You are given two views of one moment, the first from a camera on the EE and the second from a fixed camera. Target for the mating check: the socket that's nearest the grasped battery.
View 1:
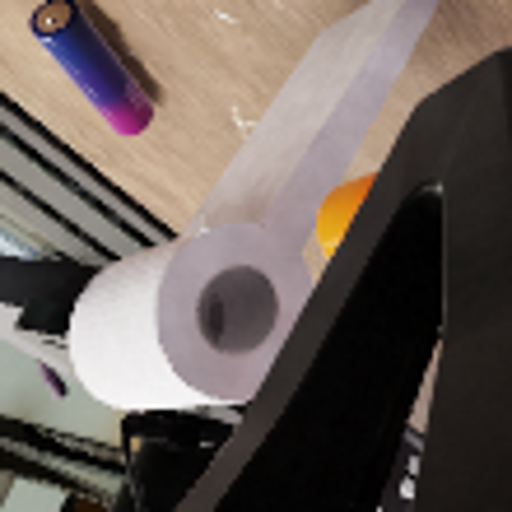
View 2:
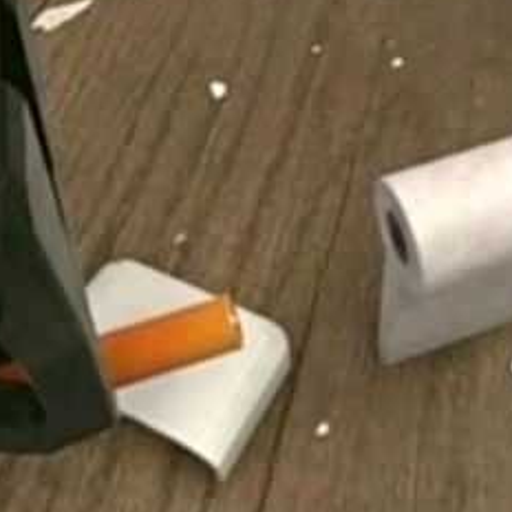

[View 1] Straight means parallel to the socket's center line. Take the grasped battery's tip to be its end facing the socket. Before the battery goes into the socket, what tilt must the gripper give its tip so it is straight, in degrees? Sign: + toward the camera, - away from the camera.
-6°
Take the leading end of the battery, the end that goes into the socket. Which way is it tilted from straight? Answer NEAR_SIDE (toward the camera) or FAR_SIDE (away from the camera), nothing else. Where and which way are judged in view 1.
NEAR_SIDE
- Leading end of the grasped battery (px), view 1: [351, 228]
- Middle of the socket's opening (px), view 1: [239, 309]
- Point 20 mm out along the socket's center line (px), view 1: [304, 295]
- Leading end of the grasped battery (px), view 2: [237, 320]
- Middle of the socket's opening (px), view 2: [397, 237]
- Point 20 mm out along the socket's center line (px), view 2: [296, 270]
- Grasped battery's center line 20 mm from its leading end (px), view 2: [130, 354]
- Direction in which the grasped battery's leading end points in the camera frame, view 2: [0.95, -0.28, 0.10]
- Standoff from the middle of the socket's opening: 32 mm
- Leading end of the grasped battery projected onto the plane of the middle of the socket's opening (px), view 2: [402, 265]
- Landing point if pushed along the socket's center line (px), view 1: [240, 261]
